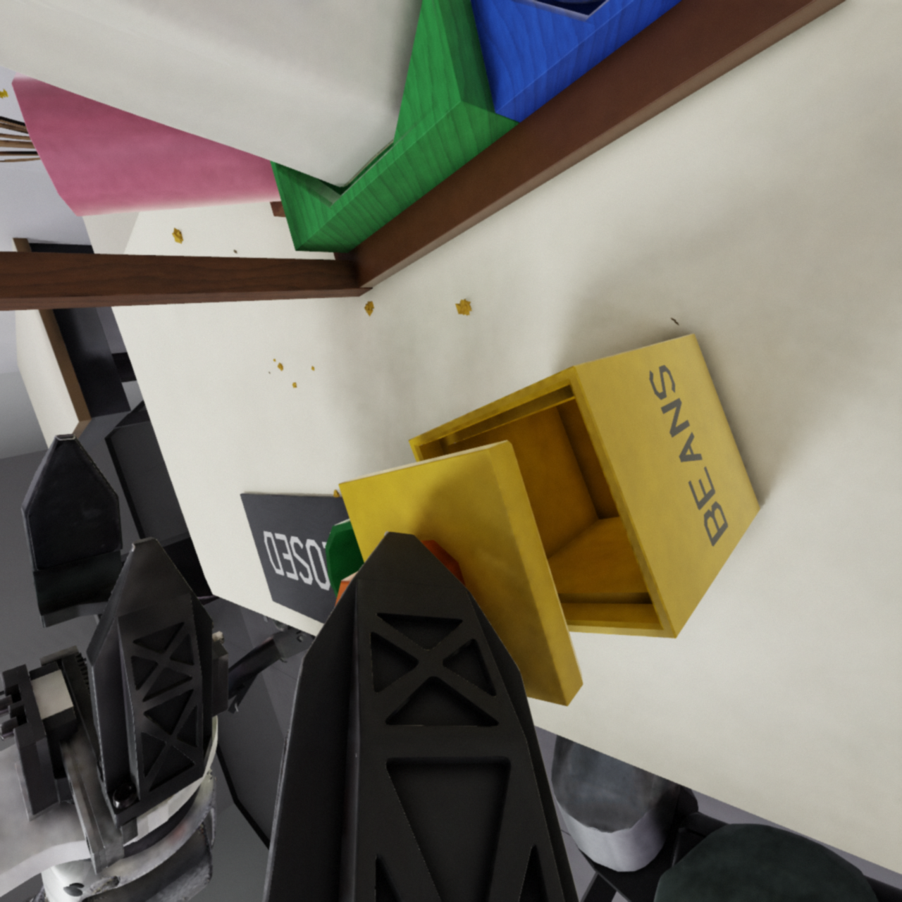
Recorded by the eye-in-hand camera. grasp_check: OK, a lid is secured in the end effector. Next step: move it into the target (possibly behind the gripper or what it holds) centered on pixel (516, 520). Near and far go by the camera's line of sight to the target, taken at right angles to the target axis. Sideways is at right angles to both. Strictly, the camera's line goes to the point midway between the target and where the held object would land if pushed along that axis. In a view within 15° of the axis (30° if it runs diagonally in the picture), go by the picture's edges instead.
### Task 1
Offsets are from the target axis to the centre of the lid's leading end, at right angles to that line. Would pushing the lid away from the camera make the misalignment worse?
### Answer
Yes
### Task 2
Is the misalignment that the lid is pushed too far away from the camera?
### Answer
Yes
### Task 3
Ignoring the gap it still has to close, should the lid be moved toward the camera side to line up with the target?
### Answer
Yes
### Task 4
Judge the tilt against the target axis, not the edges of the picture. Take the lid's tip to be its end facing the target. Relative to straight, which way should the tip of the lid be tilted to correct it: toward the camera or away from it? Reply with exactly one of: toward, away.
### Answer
toward
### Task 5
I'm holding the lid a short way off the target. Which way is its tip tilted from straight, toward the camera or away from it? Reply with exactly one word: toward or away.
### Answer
away
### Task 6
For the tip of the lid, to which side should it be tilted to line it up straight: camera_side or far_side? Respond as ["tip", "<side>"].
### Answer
["tip", "camera_side"]
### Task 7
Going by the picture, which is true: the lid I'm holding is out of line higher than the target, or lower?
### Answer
lower
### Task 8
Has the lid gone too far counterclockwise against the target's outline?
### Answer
No
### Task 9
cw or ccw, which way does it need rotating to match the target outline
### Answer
ccw
